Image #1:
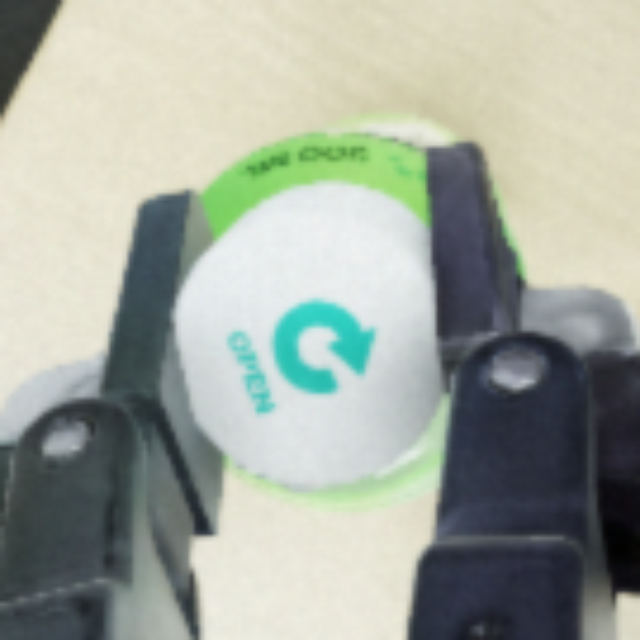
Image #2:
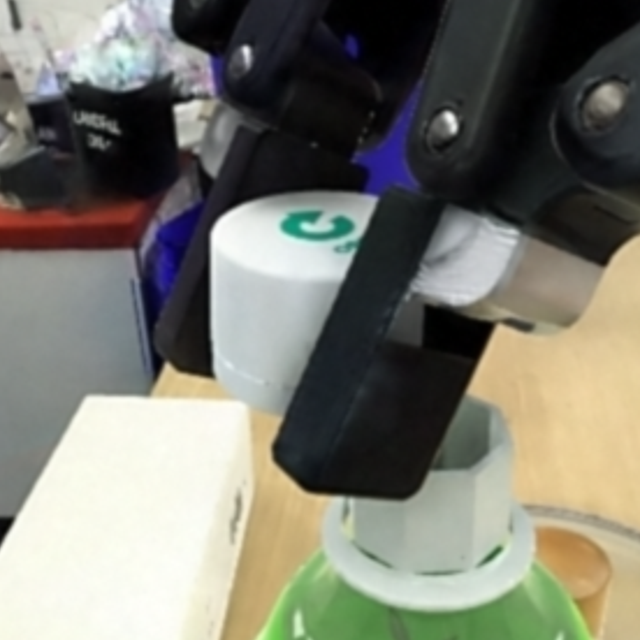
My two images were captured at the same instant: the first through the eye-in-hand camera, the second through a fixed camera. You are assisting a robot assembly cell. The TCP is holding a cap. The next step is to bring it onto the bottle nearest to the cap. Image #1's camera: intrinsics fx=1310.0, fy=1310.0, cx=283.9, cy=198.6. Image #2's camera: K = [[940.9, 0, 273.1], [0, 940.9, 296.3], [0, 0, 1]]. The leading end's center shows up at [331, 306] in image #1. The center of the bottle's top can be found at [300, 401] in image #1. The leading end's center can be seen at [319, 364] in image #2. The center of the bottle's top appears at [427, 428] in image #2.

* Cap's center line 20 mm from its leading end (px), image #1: [309, 348]
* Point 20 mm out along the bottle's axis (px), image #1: [279, 443]
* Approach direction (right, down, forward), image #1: [0.13, -0.08, 0.99]
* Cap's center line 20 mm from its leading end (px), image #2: [322, 231]
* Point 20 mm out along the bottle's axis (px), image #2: [429, 306]
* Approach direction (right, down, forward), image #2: [0.06, 0.89, 0.45]
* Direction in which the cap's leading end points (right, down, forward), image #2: [0.00, 0.90, 0.45]
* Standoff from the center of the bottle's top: 12.1 mm
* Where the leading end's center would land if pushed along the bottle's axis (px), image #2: [322, 435]
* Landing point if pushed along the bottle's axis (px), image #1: [340, 290]

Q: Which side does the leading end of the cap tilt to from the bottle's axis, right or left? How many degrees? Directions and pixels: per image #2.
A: Left, 3 degrees

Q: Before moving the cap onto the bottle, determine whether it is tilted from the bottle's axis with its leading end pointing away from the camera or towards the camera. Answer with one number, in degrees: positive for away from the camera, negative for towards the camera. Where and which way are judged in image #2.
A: 0

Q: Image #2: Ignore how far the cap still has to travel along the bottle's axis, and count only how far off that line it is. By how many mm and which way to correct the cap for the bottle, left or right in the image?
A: 15.3 mm right

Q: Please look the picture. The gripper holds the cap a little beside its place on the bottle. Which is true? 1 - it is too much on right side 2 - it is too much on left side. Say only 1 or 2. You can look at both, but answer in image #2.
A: 2

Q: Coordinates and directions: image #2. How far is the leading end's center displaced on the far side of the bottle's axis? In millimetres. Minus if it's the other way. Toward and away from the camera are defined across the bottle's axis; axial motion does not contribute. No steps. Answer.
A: -1.9

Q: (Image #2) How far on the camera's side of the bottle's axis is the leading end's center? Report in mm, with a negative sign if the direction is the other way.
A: 1.9

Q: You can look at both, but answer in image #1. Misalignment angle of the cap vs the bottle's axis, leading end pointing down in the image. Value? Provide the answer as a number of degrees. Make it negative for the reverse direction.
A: -3
